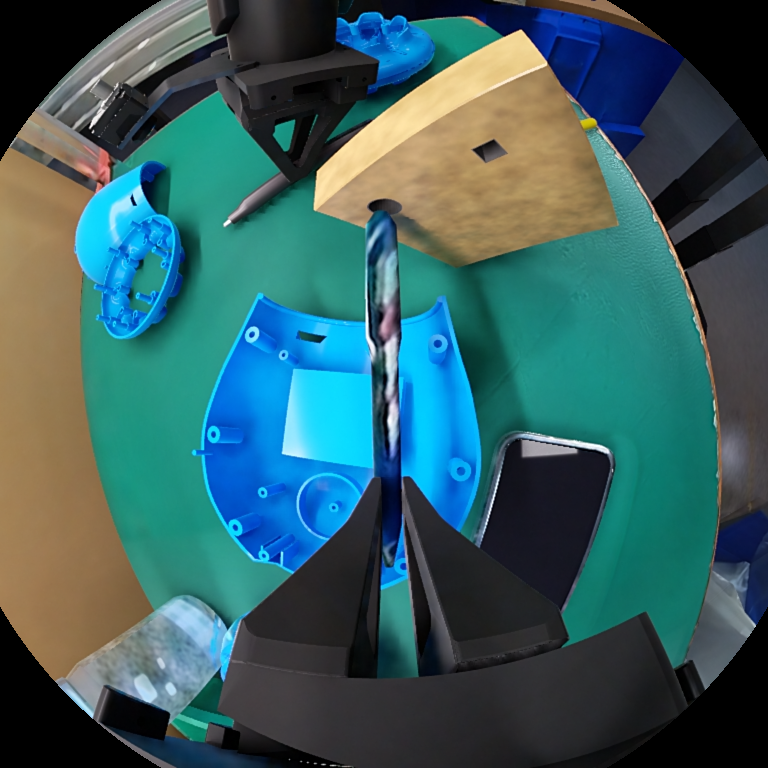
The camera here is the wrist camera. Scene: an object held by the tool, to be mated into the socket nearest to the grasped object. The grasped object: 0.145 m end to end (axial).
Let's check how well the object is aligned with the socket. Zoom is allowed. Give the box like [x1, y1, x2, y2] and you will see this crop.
[300, 170, 440, 310]
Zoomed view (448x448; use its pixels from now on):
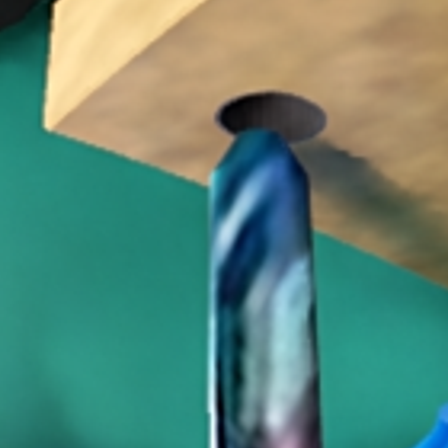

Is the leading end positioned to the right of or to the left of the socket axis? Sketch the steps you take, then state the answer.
Leading end at [259, 137], socket at [271, 119]
Gap along the axis ≈ 3.2 mm
Pushed straight in, it lands at [259, 117]
Its miss has a component of 12.0 px left
Scale that way ≈ 8.03 px/mm
Offset = 12.0 / 8.03 = 1.5 mm
Answer: Left

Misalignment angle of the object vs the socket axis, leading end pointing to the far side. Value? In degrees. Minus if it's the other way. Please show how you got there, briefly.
If it were straight, the object would be seen about 56° from end-on
It's seen about 60° from end-on
Its tail end leans 60 - 56 = 4° to the far side, so its leading end points to the near side
Answer: -4

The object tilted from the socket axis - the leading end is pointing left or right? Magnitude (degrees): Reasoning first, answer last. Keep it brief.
Leading end at [259, 137]
30 mm back along its center line: [265, 360]
If it were straight, that would be at [265, 355]
The difference has a component of 0.9 px left
At about 8.73 px/mm, that's 0.9 / 8.73 = 0.1 mm
Its tail end leans asin(0.1 / 30) = 0° that way
Answer: 0°

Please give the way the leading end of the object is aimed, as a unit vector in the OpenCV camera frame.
[-0.02, -1.00, -0.04]

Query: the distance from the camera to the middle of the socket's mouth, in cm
12.9 cm

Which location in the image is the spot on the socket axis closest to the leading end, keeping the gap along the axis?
[271, 138]
